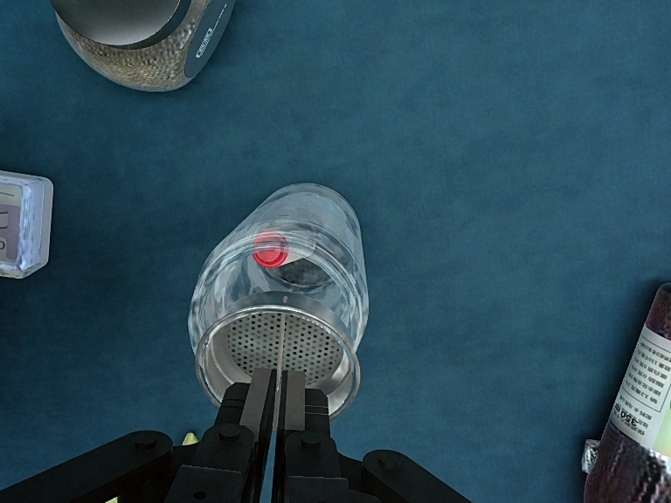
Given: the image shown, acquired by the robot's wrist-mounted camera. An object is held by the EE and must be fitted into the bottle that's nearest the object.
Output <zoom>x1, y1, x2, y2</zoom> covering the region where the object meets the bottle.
<zoom>80, 153, 430, 503</zoom>
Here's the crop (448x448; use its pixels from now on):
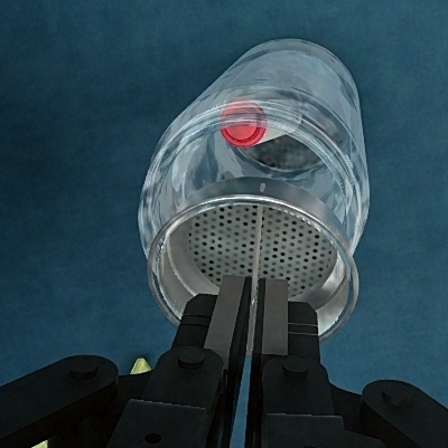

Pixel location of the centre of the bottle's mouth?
[247, 223]

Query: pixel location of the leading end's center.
[259, 246]

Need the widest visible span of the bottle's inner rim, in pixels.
200 px

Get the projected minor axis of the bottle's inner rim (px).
189 px

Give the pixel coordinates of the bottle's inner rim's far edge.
[218, 312]

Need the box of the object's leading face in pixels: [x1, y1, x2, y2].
[174, 174, 346, 311]

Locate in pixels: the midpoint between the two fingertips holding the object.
[250, 328]

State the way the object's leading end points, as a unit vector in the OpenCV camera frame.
[0.07, -0.52, 0.85]

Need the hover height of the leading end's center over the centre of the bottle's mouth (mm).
14 mm

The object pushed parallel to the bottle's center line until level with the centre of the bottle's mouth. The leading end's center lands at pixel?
[264, 229]

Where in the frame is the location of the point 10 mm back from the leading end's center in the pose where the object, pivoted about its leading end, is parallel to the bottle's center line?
[255, 260]

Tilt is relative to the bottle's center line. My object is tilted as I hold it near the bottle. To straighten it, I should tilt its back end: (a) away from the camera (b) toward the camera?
b

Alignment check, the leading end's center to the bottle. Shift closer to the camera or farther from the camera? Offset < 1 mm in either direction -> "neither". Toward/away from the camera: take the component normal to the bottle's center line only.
neither
